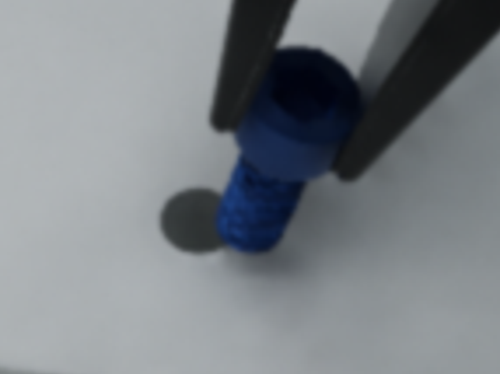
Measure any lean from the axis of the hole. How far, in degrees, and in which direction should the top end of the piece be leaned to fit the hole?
10° to the left
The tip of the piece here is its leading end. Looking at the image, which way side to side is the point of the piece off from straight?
Left
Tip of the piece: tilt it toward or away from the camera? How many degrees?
Toward, 2°
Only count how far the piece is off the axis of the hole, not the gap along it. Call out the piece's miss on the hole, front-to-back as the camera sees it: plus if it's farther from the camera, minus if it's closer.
-2.2 mm
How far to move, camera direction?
2.2 mm away from the camera.
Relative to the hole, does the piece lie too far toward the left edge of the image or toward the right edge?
It lies too far toward the right edge.
